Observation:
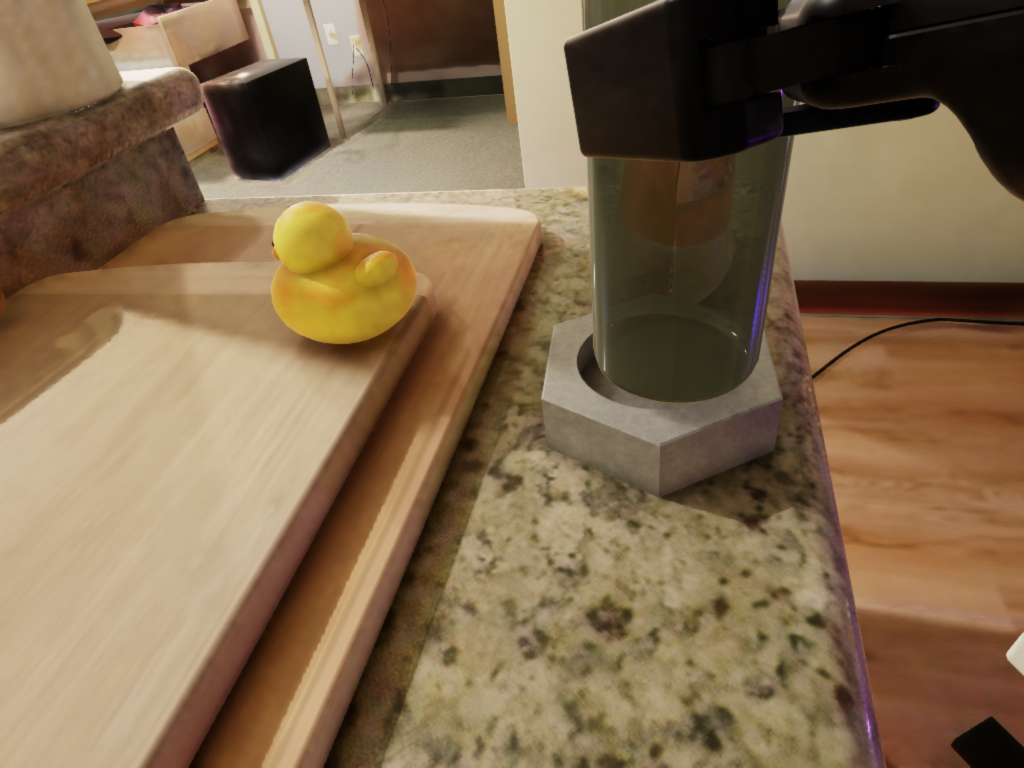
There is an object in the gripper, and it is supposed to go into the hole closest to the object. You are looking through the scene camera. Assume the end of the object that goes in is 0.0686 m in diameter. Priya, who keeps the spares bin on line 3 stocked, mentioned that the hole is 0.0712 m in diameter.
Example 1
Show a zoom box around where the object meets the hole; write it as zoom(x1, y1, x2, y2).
zoom(470, 150, 850, 530)
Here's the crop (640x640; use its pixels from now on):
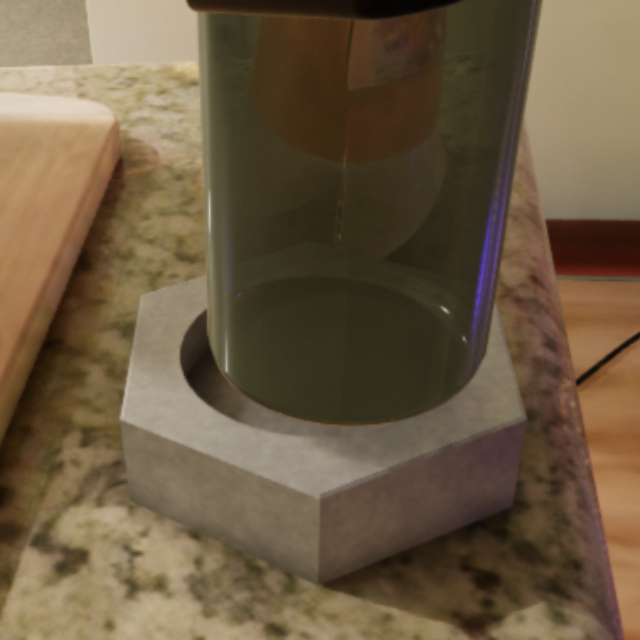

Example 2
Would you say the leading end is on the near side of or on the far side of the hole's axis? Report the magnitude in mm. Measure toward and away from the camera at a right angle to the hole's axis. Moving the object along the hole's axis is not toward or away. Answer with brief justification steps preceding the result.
Leading end at (342, 353), hole at (313, 349)
Gap along the axis ≈ 3.7 mm
Pushed straight in, it lands at (342, 365)
Its miss has a component of 15.3 px to the near side
Scale that way ≈ 2.28 px/mm
Offset = 15.3 / 2.28 = 6.7 mm
Answer: 6.7 mm to the near side

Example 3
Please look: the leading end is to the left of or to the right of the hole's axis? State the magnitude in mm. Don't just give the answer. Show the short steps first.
Leading end at (342, 353), hole at (313, 349)
Gap along the axis ≈ 3.7 mm
Pushed straight in, it lands at (342, 365)
Its miss has a component of 29.2 px right
Scale that way ≈ 3.9 px/mm
Offset = 29.2 / 3.9 = 7.5 mm
Answer: 7.5 mm right

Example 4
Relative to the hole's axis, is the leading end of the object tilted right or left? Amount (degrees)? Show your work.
Leading end at (342, 353)
50 mm back along its center line: (353, 179)
If it were straight, that would be at (349, 179)
The difference has a component of 3.6 px right
At about 4.48 px/mm, that's 3.6 / 4.48 = 0.8 mm
Its top leans asin(0.8 / 50) = 1° that way, so its leading end points left
Answer: 1° left
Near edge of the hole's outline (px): (309, 436)
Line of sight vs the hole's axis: 54°
